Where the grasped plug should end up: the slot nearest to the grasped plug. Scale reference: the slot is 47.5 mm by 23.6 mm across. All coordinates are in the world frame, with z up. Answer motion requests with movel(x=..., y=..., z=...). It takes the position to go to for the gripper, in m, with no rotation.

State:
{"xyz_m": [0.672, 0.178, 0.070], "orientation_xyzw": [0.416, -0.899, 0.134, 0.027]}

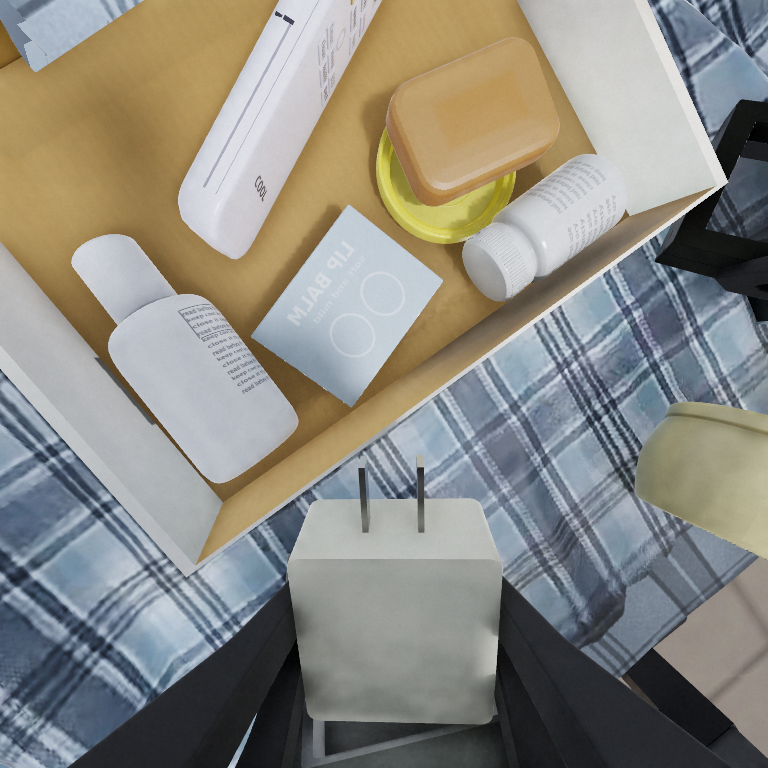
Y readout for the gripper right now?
0.178
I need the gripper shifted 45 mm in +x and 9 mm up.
movel(x=0.717, y=0.178, z=0.079)
